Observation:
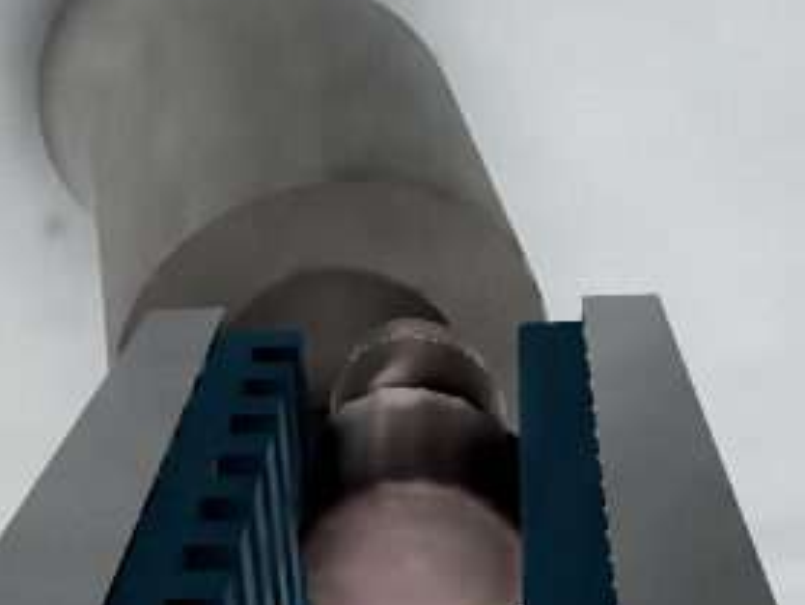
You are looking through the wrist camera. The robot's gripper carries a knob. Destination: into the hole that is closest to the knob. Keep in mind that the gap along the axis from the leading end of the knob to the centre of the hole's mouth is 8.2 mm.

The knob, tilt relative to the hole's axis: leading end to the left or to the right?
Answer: Right
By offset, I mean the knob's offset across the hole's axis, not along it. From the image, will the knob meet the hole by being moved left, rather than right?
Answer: Yes
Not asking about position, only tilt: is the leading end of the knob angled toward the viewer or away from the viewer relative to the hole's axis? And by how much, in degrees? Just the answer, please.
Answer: Toward, 4°
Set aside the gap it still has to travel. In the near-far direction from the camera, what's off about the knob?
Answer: It's too near the camera.
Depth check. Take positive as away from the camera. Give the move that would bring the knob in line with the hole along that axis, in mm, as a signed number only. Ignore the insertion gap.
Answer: +4.5
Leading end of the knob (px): (416, 373)
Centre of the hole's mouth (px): (335, 381)
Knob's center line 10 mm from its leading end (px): (410, 510)
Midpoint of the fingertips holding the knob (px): (410, 474)
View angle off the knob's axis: 39°
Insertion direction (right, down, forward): [-0.19, -0.63, 0.75]
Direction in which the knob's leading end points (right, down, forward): [0.01, -0.72, 0.69]
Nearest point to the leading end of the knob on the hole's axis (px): (357, 466)
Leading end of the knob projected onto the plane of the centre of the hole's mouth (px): (390, 291)
